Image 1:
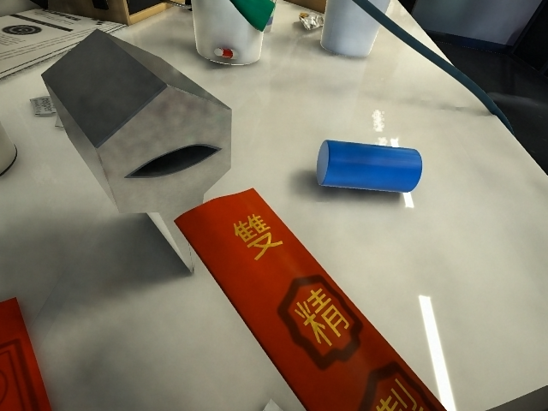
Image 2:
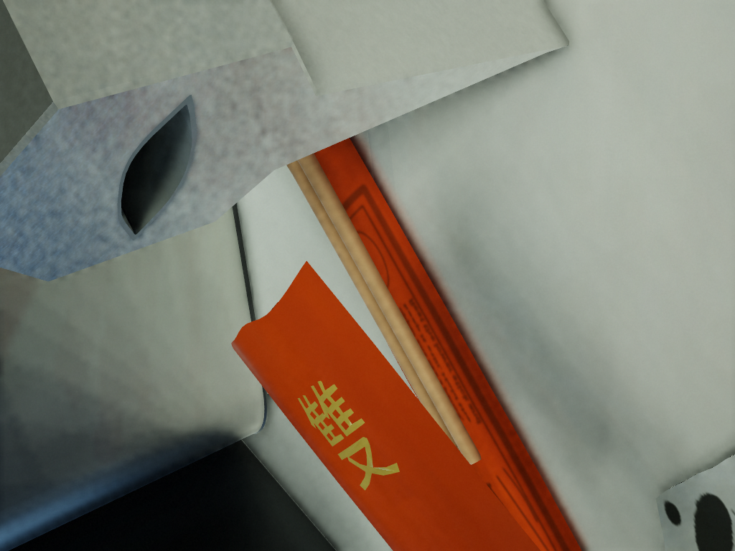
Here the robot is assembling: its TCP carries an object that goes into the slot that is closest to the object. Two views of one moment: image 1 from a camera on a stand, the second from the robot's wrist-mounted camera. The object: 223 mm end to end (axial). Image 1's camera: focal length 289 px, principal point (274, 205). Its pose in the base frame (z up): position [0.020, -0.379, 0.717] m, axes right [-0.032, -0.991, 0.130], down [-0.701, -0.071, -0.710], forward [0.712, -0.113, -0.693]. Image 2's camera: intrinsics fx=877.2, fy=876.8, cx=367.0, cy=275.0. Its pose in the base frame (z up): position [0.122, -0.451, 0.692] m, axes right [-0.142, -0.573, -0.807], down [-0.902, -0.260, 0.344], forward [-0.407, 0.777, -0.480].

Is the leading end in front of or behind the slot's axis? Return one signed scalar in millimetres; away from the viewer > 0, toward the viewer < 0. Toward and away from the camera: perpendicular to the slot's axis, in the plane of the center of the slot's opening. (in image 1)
3.8

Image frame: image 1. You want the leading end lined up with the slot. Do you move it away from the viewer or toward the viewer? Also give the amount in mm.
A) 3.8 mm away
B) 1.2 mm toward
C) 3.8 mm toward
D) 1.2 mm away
C
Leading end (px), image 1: (215, 201)
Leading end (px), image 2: (261, 306)

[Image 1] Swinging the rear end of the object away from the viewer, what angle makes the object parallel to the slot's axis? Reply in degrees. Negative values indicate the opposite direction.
-10

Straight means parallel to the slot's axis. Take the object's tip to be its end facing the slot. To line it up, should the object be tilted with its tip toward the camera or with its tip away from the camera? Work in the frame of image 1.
Tilt it 10° with its tip away from the camera.
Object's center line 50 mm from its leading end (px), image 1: (333, 351)
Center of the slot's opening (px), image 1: (178, 160)
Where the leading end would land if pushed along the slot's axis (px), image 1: (183, 168)
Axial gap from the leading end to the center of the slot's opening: 18.5 mm
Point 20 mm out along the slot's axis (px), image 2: (235, 335)
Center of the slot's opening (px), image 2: (154, 178)
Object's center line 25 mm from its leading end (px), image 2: (408, 490)
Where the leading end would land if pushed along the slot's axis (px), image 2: (186, 162)

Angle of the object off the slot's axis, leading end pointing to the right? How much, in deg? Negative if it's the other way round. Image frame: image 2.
-11

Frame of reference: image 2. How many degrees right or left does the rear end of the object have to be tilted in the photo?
11° left.
